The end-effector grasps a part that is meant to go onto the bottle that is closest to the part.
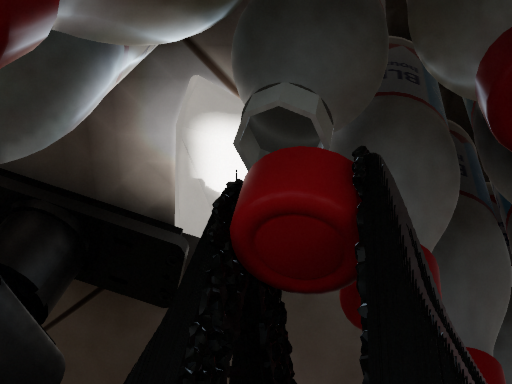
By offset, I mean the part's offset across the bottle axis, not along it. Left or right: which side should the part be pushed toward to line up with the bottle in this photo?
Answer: left
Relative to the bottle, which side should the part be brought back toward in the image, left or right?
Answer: Left
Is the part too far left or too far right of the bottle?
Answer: right
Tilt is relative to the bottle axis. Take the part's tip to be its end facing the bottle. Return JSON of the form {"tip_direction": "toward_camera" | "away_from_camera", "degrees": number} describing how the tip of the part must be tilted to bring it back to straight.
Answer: {"tip_direction": "away_from_camera", "degrees": 5.3}
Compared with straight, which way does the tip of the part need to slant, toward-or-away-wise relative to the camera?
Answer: Away from the camera
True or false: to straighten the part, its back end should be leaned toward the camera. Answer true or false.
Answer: true
